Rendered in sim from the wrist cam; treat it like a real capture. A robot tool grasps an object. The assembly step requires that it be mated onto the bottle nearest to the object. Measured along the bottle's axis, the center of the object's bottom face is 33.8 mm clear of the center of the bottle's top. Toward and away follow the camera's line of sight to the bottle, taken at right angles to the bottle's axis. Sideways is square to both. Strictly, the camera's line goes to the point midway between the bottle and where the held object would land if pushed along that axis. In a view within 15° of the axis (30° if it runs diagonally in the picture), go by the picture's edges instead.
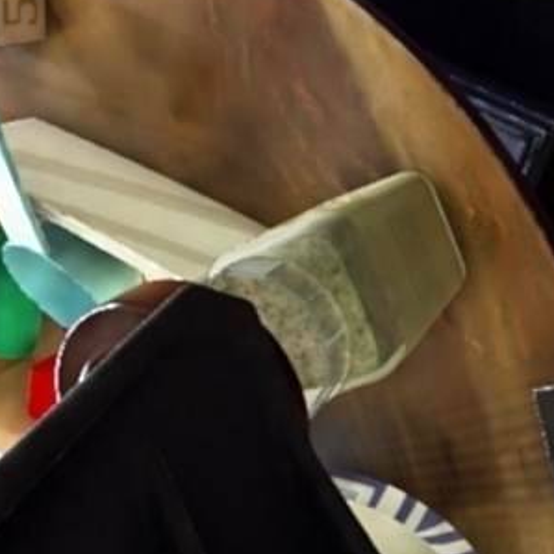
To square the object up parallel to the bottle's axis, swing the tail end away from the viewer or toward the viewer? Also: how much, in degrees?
Toward, 1.0°

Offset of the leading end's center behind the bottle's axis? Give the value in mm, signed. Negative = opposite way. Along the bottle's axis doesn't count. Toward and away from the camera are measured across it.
-9.9

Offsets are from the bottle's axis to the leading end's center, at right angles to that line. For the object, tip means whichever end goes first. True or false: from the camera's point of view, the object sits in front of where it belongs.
True
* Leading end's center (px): (193, 400)
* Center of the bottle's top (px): (250, 353)
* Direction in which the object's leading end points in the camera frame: [0.58, -0.45, 0.68]
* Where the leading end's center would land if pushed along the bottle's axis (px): (280, 332)
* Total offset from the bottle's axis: 9.9 mm
